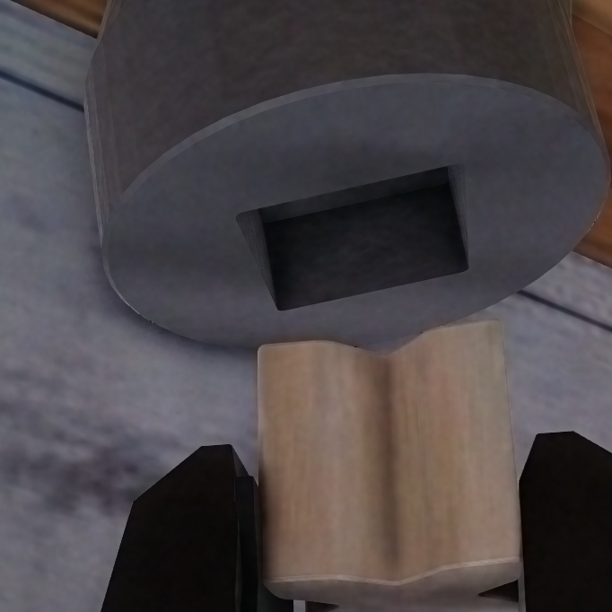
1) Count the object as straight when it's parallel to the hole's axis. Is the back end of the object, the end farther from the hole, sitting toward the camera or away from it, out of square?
Toward the camera
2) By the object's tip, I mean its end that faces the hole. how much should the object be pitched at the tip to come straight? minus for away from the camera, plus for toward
+3°
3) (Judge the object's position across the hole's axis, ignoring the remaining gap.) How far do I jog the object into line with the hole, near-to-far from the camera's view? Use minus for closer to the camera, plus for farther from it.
+17.7 mm
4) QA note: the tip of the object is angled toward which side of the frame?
Right
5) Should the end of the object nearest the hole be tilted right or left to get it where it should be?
left
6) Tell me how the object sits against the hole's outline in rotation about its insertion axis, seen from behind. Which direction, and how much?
Counterclockwise, 3 degrees
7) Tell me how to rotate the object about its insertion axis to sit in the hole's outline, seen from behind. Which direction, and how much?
Clockwise, 3 degrees
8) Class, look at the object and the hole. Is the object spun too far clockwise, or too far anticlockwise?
anticlockwise
